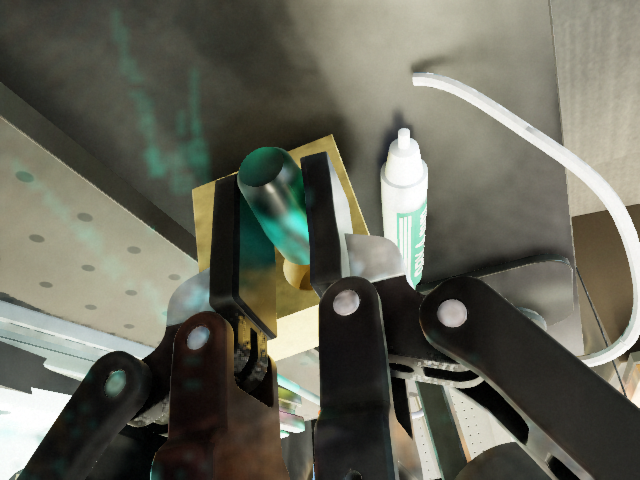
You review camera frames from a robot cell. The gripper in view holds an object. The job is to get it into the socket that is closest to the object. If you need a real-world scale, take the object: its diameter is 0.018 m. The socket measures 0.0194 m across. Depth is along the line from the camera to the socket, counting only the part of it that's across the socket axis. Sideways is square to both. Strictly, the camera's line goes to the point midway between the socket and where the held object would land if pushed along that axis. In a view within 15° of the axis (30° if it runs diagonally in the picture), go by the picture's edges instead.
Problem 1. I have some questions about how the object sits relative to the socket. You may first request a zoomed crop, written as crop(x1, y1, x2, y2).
crop(220, 80, 480, 340)
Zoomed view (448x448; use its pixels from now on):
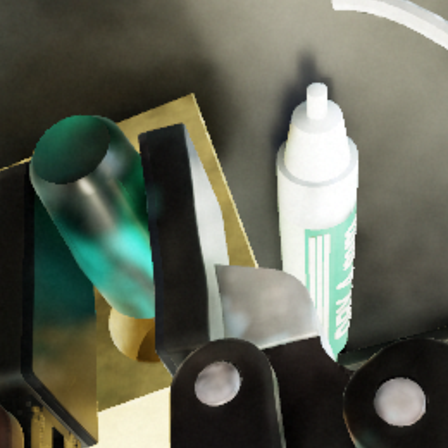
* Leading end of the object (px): (150, 269)
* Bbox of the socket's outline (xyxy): [109, 267, 215, 362]
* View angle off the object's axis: 35 deg
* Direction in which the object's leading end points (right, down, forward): [0.31, 0.46, 0.83]
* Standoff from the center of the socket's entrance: 1.00 cm
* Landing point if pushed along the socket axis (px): (168, 301)
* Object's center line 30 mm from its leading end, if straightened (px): (83, 149)
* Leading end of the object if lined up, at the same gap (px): (143, 282)
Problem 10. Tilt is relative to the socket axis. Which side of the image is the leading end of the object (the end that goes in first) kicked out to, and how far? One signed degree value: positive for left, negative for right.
-4°
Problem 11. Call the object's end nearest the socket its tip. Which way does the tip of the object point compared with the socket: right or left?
Right
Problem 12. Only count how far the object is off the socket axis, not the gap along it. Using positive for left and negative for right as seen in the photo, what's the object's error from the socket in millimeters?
-2.0 mm
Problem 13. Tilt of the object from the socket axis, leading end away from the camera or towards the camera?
Away
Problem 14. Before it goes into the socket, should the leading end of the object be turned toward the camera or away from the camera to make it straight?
toward
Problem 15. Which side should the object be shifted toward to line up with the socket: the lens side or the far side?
the lens side
